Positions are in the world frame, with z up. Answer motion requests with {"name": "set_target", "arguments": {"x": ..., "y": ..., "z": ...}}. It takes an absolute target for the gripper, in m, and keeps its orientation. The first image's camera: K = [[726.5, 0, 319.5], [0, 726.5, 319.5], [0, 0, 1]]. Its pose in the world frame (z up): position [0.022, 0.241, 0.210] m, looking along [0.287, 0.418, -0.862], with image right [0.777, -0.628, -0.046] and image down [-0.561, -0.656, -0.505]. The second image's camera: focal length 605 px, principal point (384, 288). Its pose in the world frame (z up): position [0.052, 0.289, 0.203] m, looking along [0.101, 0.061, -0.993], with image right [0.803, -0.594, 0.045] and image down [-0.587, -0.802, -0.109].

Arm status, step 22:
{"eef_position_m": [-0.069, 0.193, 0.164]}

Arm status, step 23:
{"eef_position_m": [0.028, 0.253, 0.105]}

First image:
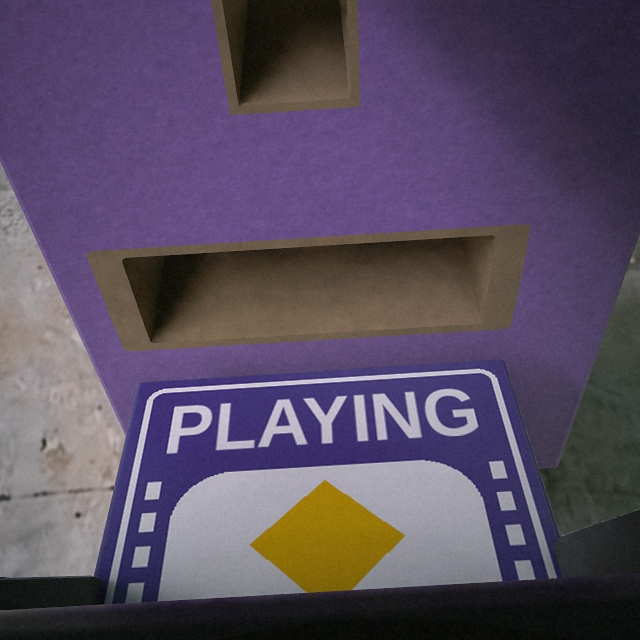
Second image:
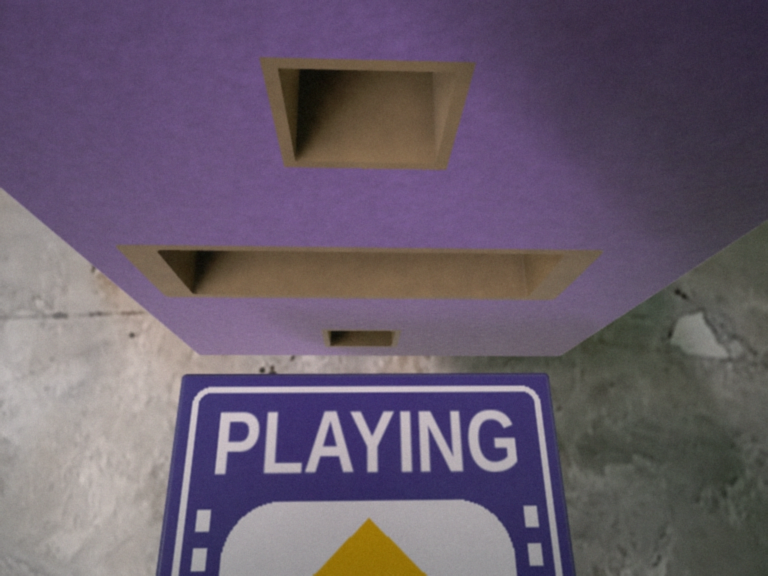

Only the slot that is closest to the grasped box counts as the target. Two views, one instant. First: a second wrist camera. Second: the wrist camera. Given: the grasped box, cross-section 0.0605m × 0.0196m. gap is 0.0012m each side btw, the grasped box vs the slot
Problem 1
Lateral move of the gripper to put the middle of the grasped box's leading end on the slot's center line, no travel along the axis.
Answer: {"name": "set_target", "arguments": {"x": 0.029, "y": 0.255, "z": 0.116}}
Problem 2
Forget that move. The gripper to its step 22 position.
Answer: {"name": "set_target", "arguments": {"x": -0.069, "y": 0.193, "z": 0.164}}
